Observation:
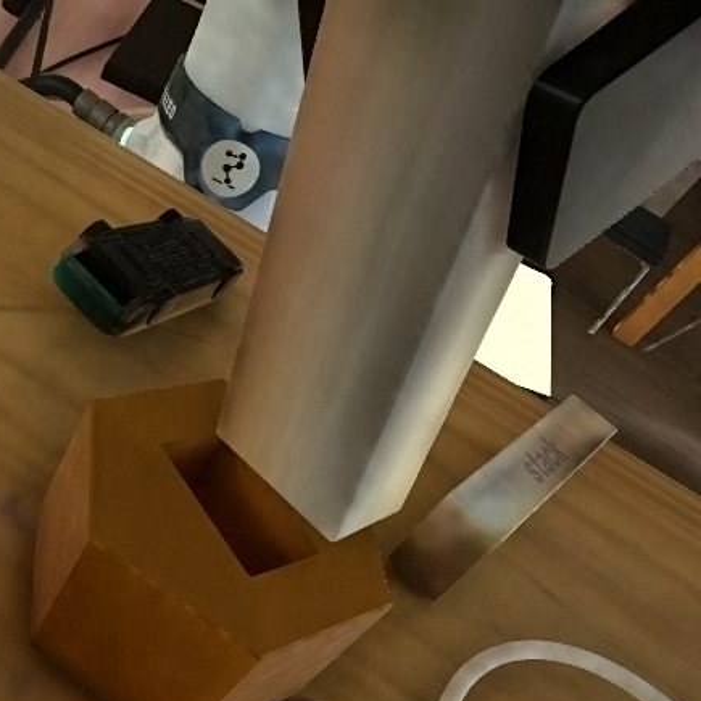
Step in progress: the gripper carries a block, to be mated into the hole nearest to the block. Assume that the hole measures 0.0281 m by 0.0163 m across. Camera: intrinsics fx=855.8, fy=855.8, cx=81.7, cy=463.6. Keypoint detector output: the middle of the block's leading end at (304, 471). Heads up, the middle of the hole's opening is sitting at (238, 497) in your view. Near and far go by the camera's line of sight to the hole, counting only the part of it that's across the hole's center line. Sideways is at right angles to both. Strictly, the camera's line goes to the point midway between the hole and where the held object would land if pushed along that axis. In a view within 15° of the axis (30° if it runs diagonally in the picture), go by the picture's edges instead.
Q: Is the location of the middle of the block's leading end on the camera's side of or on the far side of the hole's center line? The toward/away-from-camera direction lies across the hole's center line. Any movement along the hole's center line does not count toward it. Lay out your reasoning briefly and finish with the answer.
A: Leading end at (304, 471), hole at (238, 497)
Gap along the axis ≈ 16.3 mm
Pushed straight in, it lands at (254, 533)
Its miss has a component of 19.1 px towards the camera
Scale that way ≈ 4.02 px/mm
Offset = 19.1 / 4.02 = 4.8 mm
Answer: camera's side

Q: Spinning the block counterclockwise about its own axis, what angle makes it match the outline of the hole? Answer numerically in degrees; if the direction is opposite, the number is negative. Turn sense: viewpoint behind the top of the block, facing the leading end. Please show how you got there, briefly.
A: Across its leading end, its midline runs from (248, 420) to (367, 527)
Matched to the hole, that would run from (250, 420) to (365, 528)
So it's rolled about 2° counterclockwise
Answer: -2

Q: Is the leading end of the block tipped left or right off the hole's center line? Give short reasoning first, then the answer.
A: Leading end at (304, 471)
50 mm back along its center line: (422, 144)
If it were straight, that would be at (532, 184)
The difference has a component of 112.1 px left
At about 9.21 px/mm, that's 112.1 / 9.21 = 12.2 mm
Its top leans asin(12.2 / 50) = 14° that way, so its leading end points right
Answer: right

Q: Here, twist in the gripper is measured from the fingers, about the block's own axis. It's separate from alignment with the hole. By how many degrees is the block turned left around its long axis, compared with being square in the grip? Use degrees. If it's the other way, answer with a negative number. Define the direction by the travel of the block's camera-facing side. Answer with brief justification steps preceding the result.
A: Across its leading end, its midline runs from (248, 420) to (367, 527)
Square in the fingers, that would run from (249, 420) to (366, 528)
So it's rolled about 1° right
Answer: -1
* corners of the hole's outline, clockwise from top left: (159, 443), (229, 429), (320, 553), (250, 577)
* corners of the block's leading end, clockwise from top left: (213, 433), (281, 408), (401, 511), (331, 545)
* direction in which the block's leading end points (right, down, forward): [-0.09, 0.73, 0.67]
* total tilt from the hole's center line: 14 degrees
